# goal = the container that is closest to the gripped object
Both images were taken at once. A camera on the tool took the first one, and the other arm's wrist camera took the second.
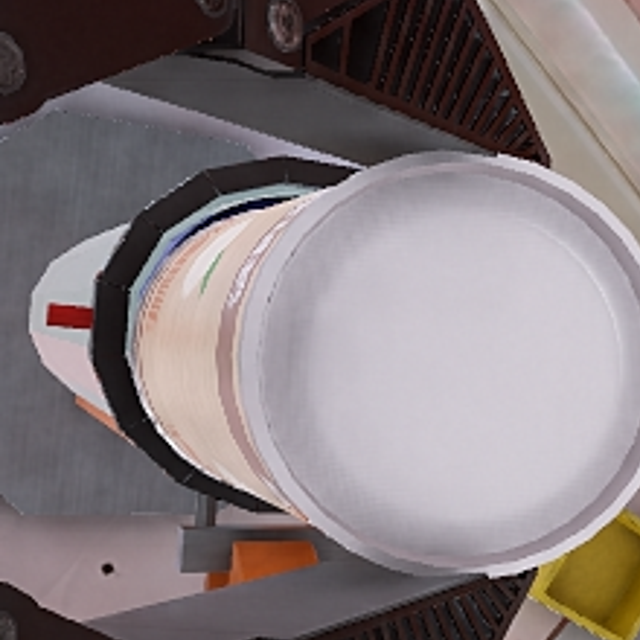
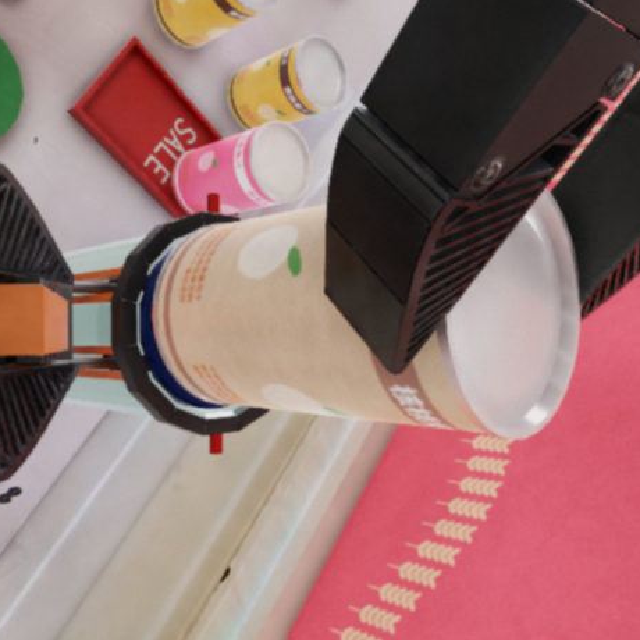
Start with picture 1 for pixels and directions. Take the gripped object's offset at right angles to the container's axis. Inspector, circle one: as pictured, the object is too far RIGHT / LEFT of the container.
Left

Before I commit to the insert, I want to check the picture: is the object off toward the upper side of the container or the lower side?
It's off toward the lower side in the picture.
